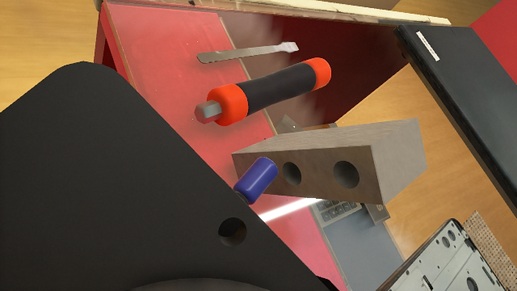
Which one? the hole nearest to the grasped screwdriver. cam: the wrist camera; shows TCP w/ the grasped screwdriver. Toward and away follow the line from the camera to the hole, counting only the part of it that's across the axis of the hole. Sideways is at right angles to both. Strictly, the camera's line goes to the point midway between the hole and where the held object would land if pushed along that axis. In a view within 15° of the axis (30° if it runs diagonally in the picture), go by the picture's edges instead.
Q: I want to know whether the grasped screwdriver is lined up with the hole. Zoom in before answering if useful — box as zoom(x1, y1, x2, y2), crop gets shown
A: zoom(210, 100, 310, 200)
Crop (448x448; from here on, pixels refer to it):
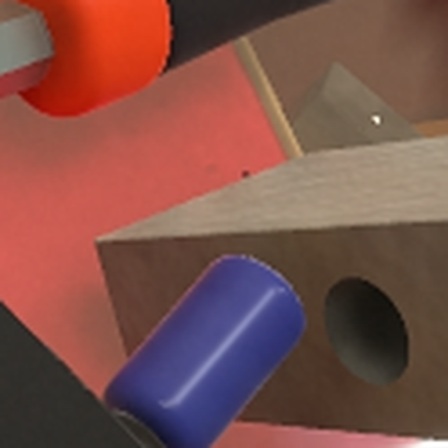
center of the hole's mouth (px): [365, 331]
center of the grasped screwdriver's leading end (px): [263, 291]
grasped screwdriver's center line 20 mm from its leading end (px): [162, 413]
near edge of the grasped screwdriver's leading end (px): [291, 278]
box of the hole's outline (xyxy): [323, 277, 409, 385]
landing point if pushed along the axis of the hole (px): [356, 247]
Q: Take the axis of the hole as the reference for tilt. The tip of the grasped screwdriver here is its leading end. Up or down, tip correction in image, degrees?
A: Down 21°
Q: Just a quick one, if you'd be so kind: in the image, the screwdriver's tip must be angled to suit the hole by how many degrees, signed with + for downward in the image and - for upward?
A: +21°
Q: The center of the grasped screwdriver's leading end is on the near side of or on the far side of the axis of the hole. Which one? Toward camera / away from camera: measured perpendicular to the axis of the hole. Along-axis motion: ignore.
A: near side
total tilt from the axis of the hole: 22 degrees
